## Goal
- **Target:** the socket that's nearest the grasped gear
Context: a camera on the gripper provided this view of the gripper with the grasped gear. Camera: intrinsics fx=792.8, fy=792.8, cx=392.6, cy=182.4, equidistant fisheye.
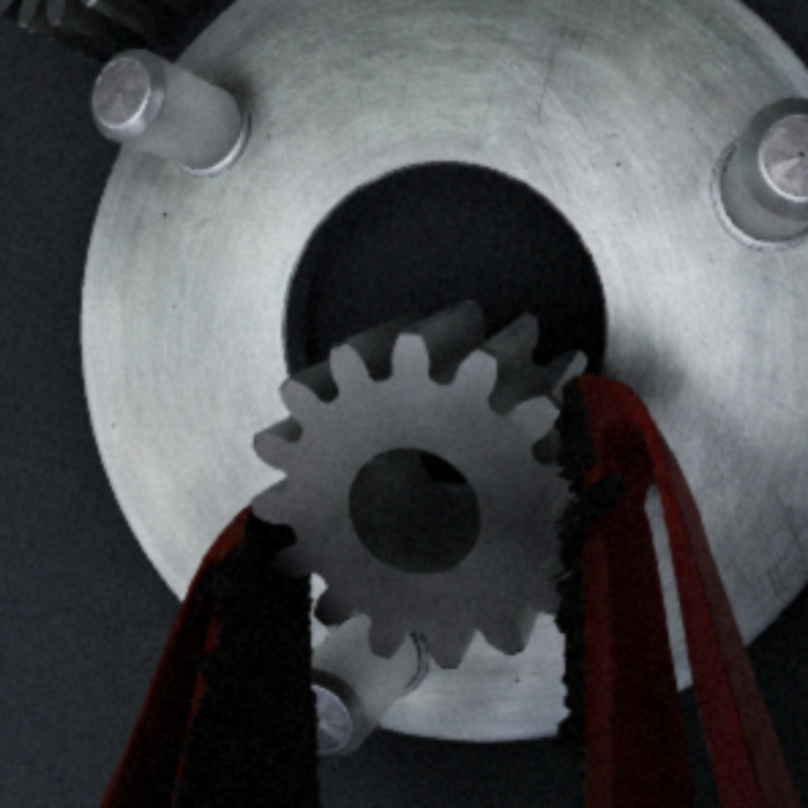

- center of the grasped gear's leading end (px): (470, 447)
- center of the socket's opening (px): (435, 329)
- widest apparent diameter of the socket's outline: 332 px
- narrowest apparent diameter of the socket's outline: 320 px
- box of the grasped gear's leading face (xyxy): [333, 300, 619, 579]
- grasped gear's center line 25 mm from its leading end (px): (413, 512)
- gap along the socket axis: 6.1 mm
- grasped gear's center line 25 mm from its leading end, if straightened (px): (419, 483)
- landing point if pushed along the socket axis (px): (480, 441)

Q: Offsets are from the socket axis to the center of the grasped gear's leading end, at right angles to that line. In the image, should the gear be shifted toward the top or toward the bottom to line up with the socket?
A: Toward the top

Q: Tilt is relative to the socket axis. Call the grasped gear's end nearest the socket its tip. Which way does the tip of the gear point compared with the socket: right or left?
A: Right

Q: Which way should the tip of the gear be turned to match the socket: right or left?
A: Left

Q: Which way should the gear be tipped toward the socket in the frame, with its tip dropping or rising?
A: dropping

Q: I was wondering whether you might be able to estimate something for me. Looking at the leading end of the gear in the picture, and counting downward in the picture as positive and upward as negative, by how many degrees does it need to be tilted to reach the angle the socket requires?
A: +8°
